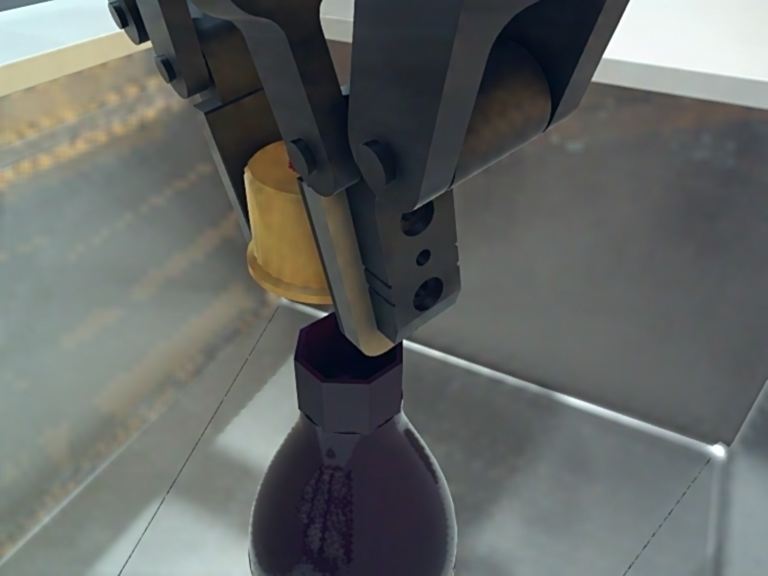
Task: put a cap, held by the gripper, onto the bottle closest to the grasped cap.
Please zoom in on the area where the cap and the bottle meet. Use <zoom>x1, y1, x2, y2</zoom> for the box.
<zoom>180, 120, 510, 450</zoom>
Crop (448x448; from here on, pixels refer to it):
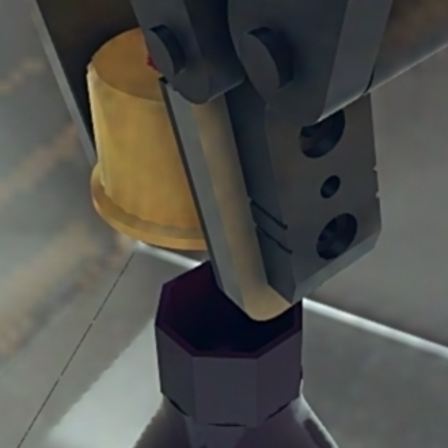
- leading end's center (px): (205, 183)
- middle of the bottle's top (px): (230, 306)
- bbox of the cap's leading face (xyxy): [91, 130, 316, 249]
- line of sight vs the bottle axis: 48°
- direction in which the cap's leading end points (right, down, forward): [-0.01, 0.82, 0.57]
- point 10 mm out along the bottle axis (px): (229, 259)
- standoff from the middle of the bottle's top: 25.9 mm
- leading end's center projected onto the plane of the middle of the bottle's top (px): (210, 313)
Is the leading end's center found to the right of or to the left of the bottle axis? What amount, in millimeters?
left, 3.3 mm
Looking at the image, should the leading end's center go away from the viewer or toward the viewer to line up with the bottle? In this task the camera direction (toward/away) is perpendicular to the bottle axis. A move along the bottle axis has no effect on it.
away
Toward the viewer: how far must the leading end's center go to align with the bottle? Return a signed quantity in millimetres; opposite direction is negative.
-1.7
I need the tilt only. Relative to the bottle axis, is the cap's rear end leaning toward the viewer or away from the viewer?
away
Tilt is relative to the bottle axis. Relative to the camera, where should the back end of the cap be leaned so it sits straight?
Toward the camera
